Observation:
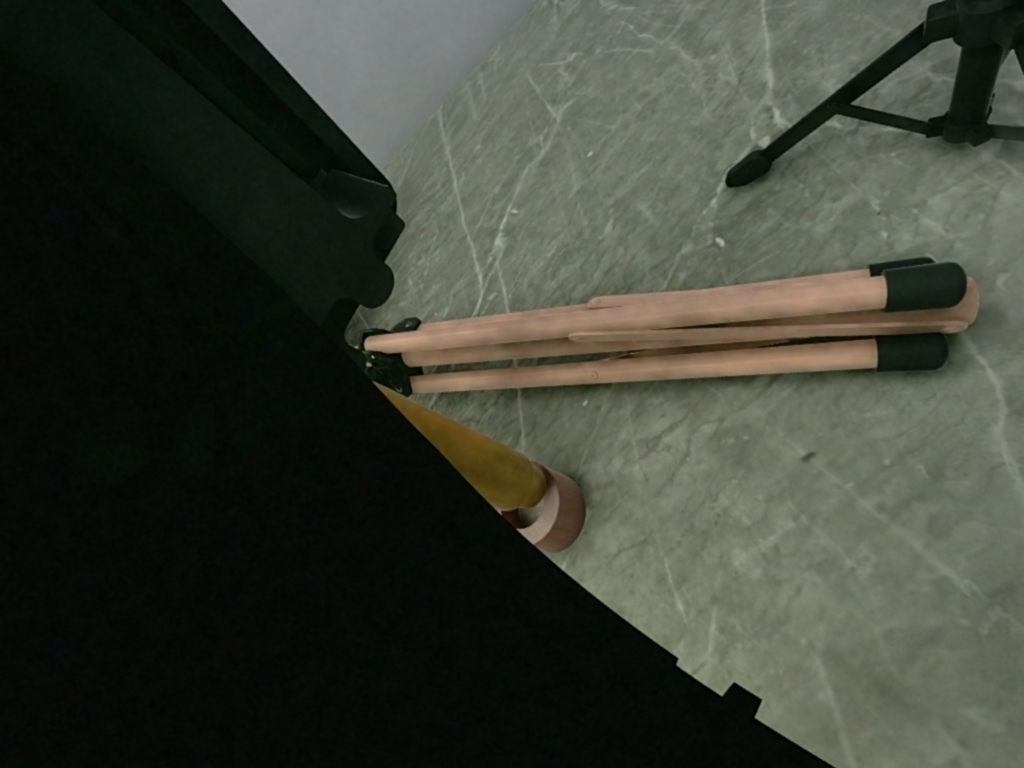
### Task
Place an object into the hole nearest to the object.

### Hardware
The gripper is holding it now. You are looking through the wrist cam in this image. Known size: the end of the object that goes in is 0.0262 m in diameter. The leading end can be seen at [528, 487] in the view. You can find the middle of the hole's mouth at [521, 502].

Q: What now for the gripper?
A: Tilt the object's back end 3° away from the camera, pivoting on its leading end. Shift the object 9.4 mm down in the image and 2.9 mm away from the camera. Then guide it straight in.
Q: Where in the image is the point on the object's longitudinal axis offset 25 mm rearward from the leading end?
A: [504, 478]
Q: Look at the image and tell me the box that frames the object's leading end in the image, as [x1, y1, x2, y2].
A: [510, 466, 547, 508]
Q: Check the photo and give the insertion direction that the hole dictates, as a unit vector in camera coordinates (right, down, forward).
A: [0.54, 0.36, 0.76]
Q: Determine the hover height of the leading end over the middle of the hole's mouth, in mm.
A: 2.7
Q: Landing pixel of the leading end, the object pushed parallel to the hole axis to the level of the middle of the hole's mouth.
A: [530, 488]
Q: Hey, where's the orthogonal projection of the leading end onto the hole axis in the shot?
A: [518, 502]
